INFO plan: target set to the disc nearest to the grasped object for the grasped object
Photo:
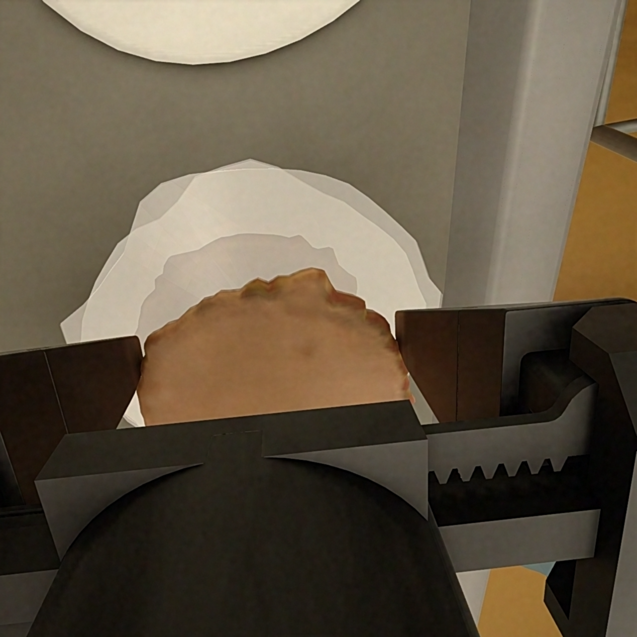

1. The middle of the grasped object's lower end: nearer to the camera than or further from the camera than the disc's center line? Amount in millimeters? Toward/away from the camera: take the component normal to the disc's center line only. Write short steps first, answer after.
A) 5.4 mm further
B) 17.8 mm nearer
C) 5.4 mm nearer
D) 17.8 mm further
Leading end at (273, 390), disc at (264, 340)
Gap along the axis ≈ 21.9 mm
Pushed straight on, it lands at (266, 352)
Its miss has a component of 11.6 px further from the camera
Scale that way ≈ 2.13 px/mm
Offset = 11.6 / 2.13 = 5.4 mm
Final answer: A

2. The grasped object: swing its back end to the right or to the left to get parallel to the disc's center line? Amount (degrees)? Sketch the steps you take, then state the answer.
Leading end at (273, 390)
10 mm back along its center line: (274, 410)
If it were straight, that would be at (277, 410)
The difference has a component of 3.4 px to the left
At about 3.06 px/mm, that's 3.4 / 3.06 = 1.1 mm
Its back end leans asin(1.1 / 10) = 6° that way, so its leading end points to the right
Final answer: right, 6°

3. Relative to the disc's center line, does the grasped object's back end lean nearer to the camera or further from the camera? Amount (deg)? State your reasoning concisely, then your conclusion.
If it were straight, the grasped object would be seen about 42° from end-on
It's seen about 41° from end-on
Its back end leans 42 - 41 = 1° nearer to the camera, so its leading end points further from the camera
Final answer: nearer, 1°

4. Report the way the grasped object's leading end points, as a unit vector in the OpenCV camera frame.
[-0.08, -0.55, 0.83]
